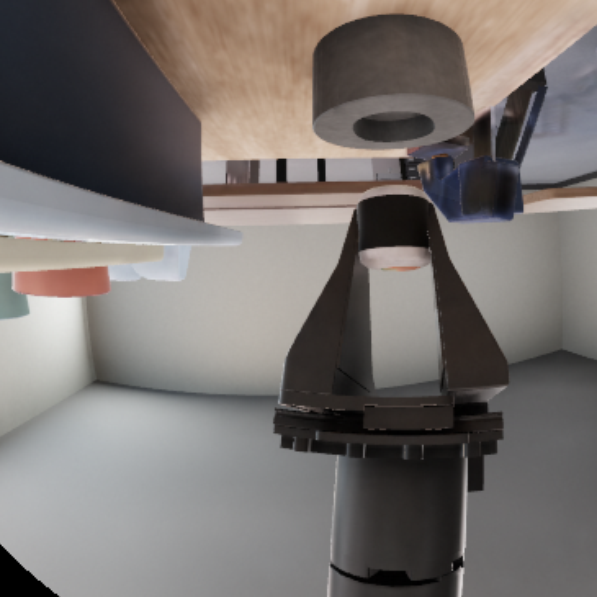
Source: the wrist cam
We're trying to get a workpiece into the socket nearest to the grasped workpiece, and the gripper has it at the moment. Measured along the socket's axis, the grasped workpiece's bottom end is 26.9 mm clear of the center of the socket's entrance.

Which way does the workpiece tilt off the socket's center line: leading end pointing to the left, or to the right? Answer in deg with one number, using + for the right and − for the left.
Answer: 1
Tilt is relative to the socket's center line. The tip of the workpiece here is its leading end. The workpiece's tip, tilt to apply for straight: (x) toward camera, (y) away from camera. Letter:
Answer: x
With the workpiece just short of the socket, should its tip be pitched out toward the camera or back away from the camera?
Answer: Out toward the camera
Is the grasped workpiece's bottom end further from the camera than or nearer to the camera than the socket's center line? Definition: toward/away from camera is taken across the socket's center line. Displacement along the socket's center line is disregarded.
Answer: further
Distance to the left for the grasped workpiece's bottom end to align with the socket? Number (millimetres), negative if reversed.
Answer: -2.0
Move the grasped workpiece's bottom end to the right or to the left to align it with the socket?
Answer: right
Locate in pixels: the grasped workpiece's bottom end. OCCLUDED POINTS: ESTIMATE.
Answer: (394, 193)
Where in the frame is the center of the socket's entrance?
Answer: (394, 128)
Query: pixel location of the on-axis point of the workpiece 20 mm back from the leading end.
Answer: (395, 236)
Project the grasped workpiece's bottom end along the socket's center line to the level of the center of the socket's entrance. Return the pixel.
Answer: (390, 136)
